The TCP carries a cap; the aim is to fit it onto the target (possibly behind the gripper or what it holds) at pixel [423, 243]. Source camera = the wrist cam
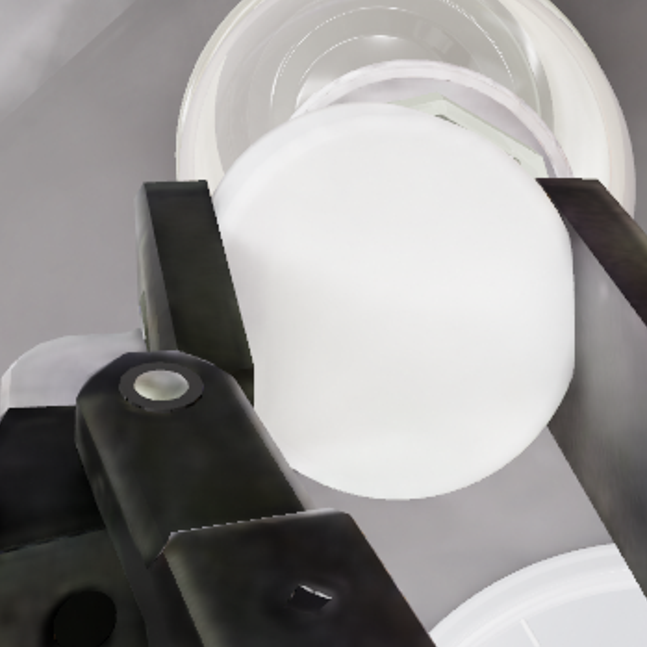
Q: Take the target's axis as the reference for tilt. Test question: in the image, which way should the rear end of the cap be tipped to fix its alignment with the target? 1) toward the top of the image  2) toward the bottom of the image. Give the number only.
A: 2

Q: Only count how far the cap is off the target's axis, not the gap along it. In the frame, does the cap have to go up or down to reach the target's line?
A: It has to go up in the frame.

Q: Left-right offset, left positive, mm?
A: 5.7 mm

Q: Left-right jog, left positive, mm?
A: -5.7 mm

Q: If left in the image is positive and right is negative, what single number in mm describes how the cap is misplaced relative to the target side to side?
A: +5.7 mm

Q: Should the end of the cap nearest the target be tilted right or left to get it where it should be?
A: right

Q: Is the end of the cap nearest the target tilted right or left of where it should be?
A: left

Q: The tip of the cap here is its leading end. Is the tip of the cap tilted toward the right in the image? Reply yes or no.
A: no
